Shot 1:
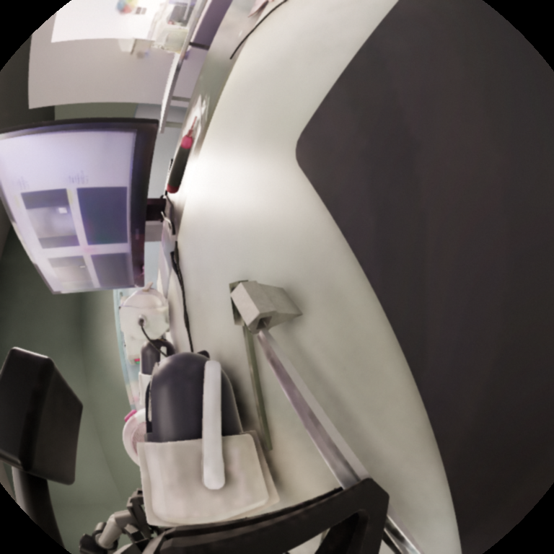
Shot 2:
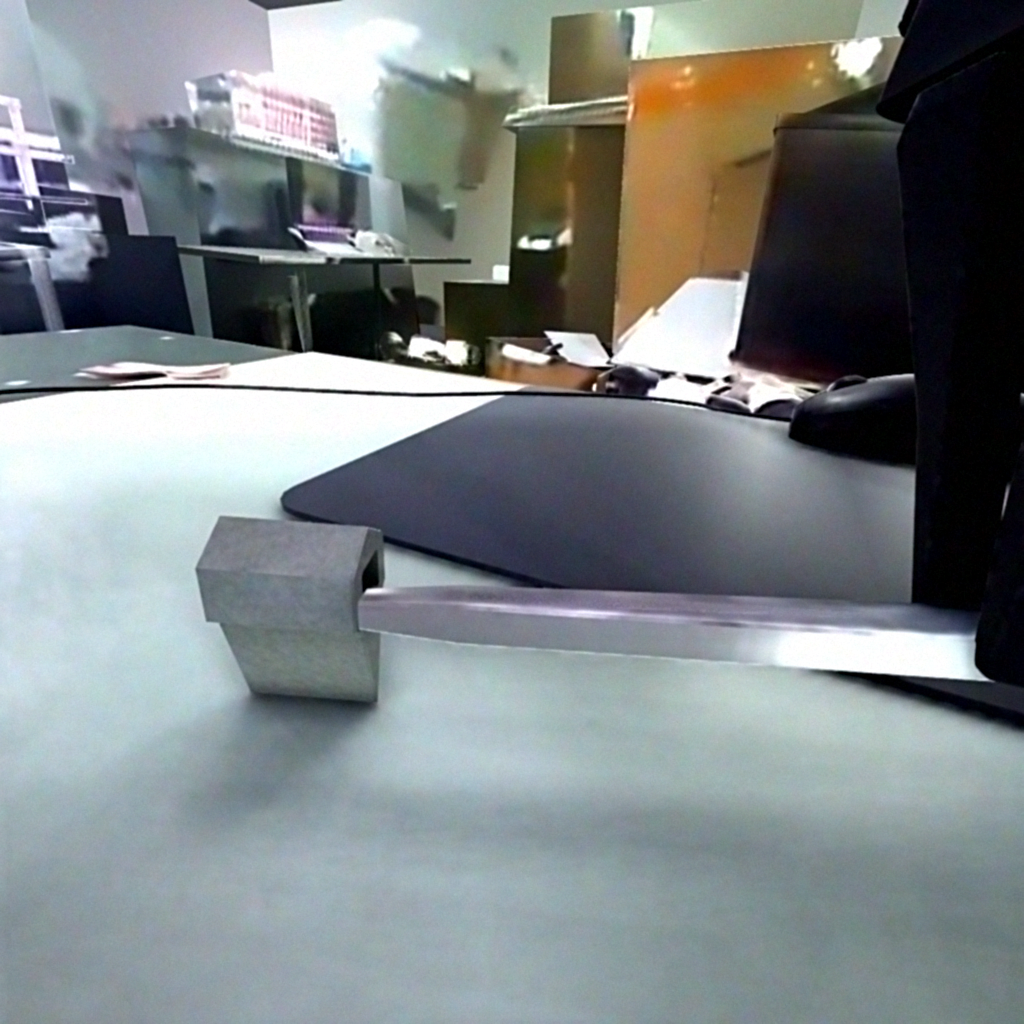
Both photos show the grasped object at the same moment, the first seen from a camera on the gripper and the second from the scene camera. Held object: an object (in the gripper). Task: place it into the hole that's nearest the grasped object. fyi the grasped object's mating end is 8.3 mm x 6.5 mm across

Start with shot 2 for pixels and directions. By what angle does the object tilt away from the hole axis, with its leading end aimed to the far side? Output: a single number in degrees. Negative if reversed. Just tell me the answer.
1
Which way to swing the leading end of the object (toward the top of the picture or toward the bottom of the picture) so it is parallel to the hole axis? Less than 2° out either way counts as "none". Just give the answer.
none
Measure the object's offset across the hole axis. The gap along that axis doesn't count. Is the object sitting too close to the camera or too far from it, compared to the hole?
Too close
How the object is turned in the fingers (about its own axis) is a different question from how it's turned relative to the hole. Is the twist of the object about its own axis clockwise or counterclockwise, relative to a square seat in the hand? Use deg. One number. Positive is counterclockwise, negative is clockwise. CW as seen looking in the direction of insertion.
-7
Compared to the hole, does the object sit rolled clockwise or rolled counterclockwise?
clockwise
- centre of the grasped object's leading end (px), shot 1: [262, 333]
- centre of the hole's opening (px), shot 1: [264, 322]
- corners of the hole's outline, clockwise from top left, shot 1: [260, 318], [272, 315], [267, 327], [255, 329]
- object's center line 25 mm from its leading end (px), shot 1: [283, 370]
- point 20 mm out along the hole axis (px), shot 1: [282, 352]
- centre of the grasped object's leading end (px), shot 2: [363, 608]
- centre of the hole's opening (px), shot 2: [370, 579]
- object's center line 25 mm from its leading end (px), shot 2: [520, 616]
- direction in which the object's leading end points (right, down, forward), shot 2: [-1.00, -0.05, 0.03]
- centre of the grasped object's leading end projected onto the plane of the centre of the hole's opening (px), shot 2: [357, 608]
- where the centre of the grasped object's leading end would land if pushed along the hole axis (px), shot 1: [261, 332]
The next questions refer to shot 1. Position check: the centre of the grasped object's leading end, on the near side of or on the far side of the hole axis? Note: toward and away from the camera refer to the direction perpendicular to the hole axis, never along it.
far side
